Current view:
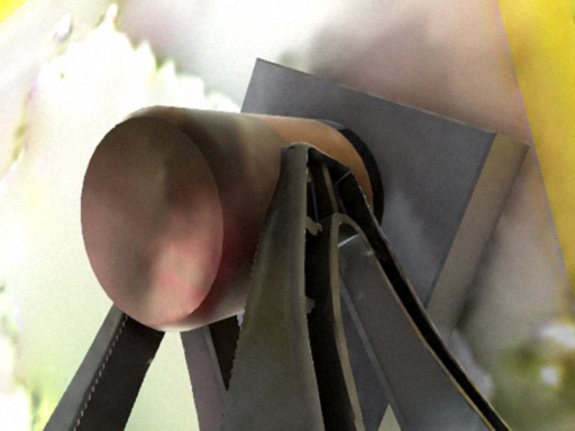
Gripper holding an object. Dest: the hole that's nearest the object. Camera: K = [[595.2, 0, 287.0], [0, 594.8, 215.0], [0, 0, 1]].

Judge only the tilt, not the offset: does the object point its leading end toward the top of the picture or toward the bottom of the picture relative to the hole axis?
up
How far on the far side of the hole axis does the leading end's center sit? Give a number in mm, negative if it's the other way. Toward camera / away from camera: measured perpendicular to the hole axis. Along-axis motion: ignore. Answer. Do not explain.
0.6
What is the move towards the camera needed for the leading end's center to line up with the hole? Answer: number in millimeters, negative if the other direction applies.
0.6
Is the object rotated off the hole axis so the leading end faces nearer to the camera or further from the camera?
further
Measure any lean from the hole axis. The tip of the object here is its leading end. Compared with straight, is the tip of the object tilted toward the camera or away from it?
The tip is tilted 3° away from the camera.
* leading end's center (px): (297, 203)
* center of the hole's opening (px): (308, 204)
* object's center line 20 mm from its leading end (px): (231, 211)
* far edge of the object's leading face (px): (232, 199)
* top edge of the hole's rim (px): (314, 118)
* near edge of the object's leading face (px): (373, 209)
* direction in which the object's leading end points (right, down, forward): [0.58, -0.08, 0.81]
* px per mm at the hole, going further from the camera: 4.0
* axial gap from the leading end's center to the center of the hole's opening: 3.0 mm
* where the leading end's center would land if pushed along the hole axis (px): (305, 204)
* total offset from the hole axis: 0.6 mm
